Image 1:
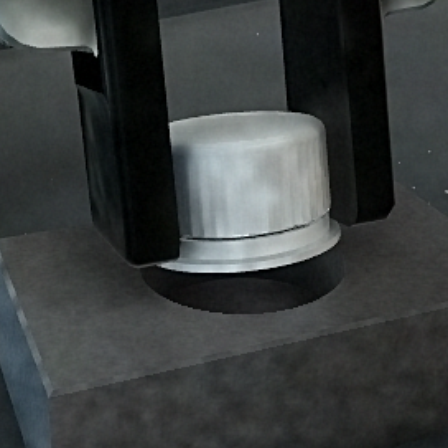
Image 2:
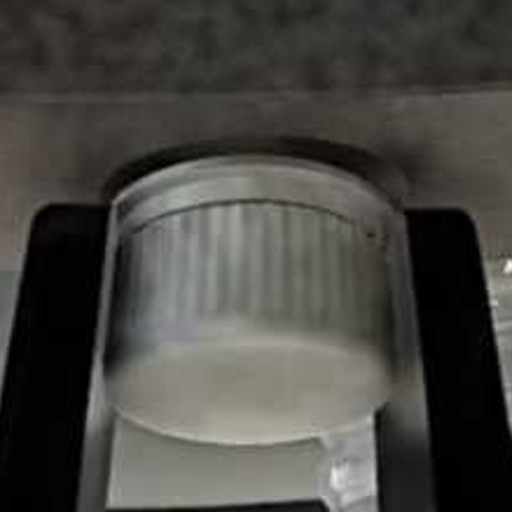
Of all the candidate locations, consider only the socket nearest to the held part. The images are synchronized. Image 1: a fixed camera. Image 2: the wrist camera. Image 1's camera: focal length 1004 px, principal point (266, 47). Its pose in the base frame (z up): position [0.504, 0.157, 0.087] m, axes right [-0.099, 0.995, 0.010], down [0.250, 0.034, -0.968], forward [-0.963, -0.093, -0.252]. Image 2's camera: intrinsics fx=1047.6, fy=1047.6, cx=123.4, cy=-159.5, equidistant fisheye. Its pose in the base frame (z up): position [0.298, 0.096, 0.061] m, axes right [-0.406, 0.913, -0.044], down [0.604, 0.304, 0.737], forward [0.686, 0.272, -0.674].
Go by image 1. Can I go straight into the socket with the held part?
Not yet. Swing the held part's rear end 5 degrees to the right and 9 degrees toward the viewer, pivoting on its leading end. Move the held part 1 mm away from the viewer. Then push it straight in.
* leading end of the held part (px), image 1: (241, 244)
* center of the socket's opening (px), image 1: (243, 261)
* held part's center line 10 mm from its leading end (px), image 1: (235, 172)
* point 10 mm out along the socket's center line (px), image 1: (243, 194)
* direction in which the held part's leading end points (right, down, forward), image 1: [0.08, 0.99, 0.09]
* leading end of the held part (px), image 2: (248, 235)
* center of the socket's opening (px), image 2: (253, 203)
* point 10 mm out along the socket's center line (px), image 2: (255, 305)
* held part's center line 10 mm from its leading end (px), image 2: (247, 331)
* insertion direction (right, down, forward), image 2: [0.04, -0.74, 0.67]
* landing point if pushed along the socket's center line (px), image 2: (248, 206)
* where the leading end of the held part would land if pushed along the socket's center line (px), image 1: (241, 264)
